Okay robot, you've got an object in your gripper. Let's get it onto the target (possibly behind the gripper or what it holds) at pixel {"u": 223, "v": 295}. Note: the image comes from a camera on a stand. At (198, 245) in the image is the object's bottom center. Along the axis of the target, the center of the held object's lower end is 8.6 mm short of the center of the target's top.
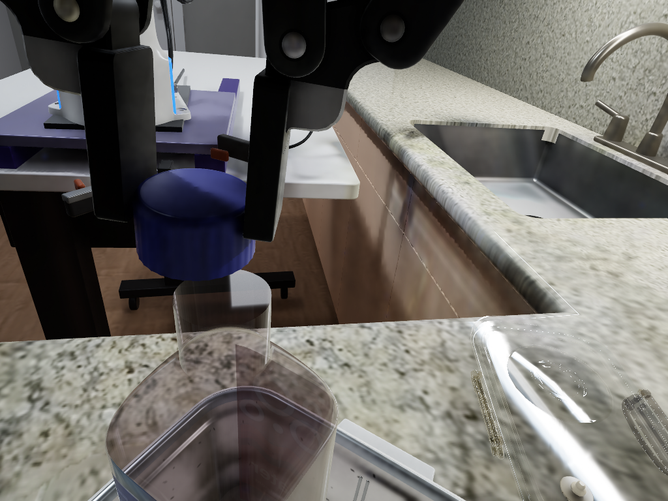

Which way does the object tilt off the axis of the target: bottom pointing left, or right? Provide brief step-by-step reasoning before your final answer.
Bottom at (198, 245)
10 mm back along its center line: (197, 214)
If it were straight, that would be at (195, 213)
The difference has a component of 1.7 px right
At about 3.99 px/mm, that's 1.7 / 3.99 = 0.4 mm
Its top leans asin(0.4 / 10) = 2° that way, so its bottom points left
Answer: Left
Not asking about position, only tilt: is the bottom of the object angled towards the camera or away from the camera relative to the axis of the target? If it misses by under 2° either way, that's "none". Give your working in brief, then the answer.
Bottom at (198, 245)
10 mm back along its center line: (197, 214)
If it were straight, that would be at (195, 213)
The difference has a component of 1.1 px towards the camera
At about 1.71 px/mm, that's 1.1 / 1.71 = 0.6 mm
Its top leans asin(0.6 / 10) = 3° that way, so its bottom points away from the camera
Answer: Away
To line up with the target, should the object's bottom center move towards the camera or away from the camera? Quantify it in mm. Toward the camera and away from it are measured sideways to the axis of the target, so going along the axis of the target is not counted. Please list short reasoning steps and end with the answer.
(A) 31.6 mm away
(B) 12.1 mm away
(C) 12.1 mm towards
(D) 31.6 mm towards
Bottom at (198, 245), target at (223, 295)
Gap along the axis ≈ 8.6 mm
Pushed straight on, it lands at (200, 271)
Its miss has a component of 25.6 px away from the camera
Scale that way ≈ 2.11 px/mm
Offset = 25.6 / 2.11 = 12.1 mm
Answer: C
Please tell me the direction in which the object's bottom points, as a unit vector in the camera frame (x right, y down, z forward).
[-0.15, 0.82, 0.56]
